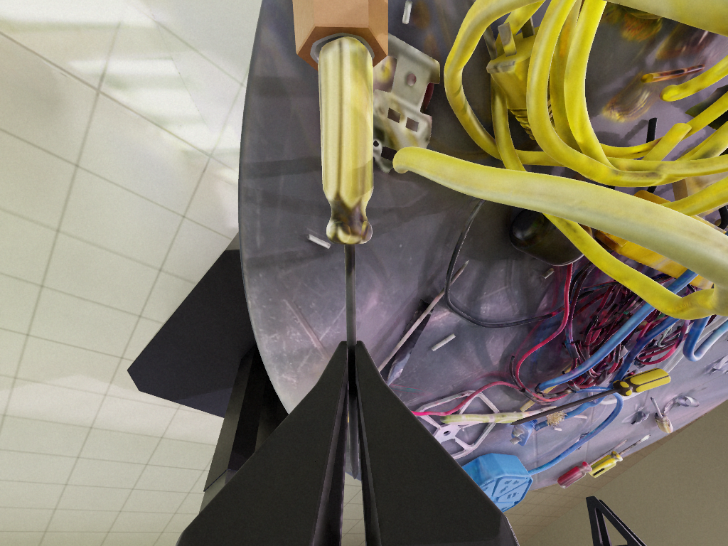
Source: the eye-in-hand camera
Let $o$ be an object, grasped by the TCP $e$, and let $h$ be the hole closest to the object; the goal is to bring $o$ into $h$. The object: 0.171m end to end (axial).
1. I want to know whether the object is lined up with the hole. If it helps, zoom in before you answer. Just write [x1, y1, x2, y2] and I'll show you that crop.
[210, 0, 540, 330]
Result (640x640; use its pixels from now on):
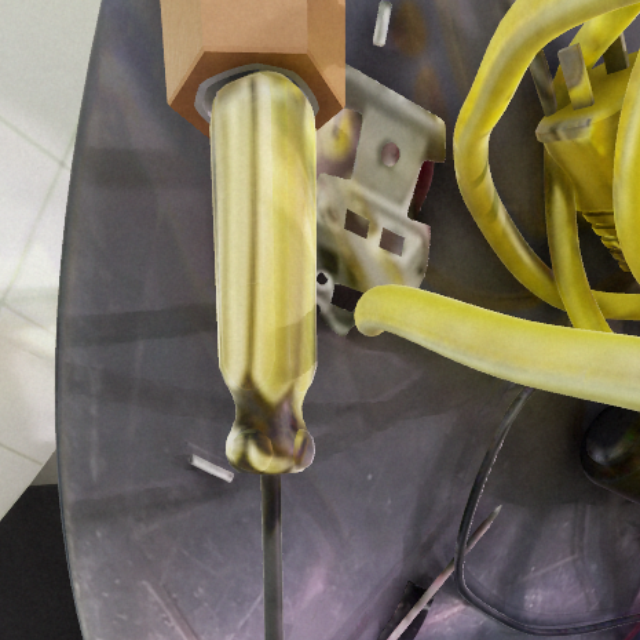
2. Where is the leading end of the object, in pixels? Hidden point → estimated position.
(262, 91)
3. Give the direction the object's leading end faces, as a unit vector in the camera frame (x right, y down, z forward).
[-0.01, -0.98, -0.18]
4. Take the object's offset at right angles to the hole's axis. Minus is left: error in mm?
1.0 mm
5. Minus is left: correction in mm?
-1.0 mm
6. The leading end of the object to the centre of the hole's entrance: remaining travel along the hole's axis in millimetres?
0.2 mm
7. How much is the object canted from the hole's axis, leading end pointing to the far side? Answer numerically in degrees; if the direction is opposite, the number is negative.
2
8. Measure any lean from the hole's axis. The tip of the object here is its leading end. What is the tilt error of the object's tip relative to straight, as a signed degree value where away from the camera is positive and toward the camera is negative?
+2°
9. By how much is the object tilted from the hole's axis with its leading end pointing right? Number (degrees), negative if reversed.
1
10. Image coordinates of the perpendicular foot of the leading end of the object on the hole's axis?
(257, 109)
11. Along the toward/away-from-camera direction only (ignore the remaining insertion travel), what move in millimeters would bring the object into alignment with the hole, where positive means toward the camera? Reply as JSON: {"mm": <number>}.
{"mm": -5.0}
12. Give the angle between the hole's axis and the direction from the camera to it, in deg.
62
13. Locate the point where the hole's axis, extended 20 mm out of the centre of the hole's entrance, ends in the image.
(261, 230)
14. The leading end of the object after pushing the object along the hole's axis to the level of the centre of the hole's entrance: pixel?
(262, 89)
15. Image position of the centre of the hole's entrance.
(257, 107)
